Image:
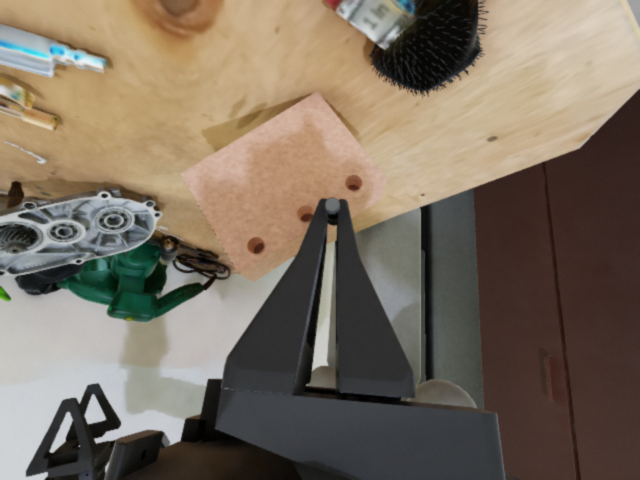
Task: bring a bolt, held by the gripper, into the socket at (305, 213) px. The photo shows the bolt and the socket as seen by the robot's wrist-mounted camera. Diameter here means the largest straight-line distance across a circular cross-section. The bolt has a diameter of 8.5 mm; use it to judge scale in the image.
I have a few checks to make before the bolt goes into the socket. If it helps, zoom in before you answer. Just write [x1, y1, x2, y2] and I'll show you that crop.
[270, 160, 390, 280]
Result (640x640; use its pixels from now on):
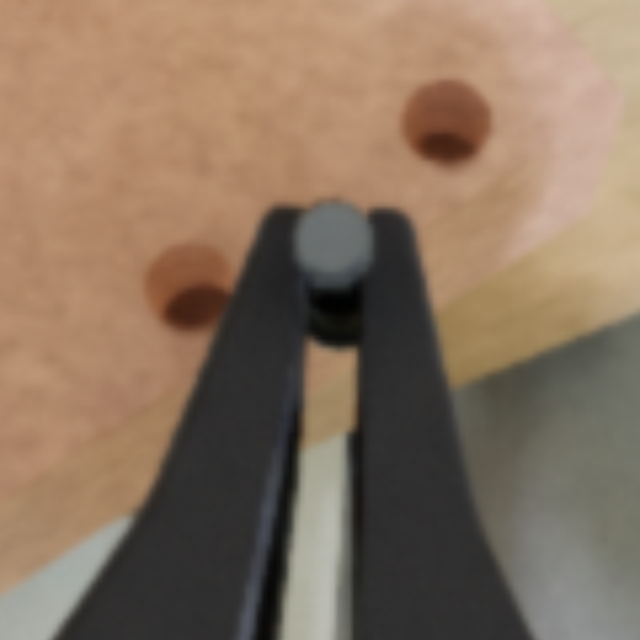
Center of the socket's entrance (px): (189, 285)
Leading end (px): (340, 308)
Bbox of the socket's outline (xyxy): [144, 242, 235, 329]
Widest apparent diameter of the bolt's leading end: 88 px
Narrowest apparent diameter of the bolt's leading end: 86 px
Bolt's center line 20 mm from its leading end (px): (337, 279)
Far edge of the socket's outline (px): (181, 243)
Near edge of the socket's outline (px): (198, 328)
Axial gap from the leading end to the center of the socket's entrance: 24 mm
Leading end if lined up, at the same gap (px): (163, 205)
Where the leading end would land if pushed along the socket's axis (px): (345, 378)
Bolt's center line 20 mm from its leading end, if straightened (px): (334, 233)

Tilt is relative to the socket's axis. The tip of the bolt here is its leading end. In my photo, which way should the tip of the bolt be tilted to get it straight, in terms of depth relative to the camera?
Toward the camera

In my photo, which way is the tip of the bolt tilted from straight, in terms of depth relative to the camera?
Away from the camera

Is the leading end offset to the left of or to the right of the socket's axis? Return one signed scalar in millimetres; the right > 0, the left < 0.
+15

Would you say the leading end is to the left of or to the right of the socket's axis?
Right

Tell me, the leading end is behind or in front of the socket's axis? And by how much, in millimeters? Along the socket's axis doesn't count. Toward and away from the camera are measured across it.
15 mm in front
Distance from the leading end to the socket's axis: 21 mm
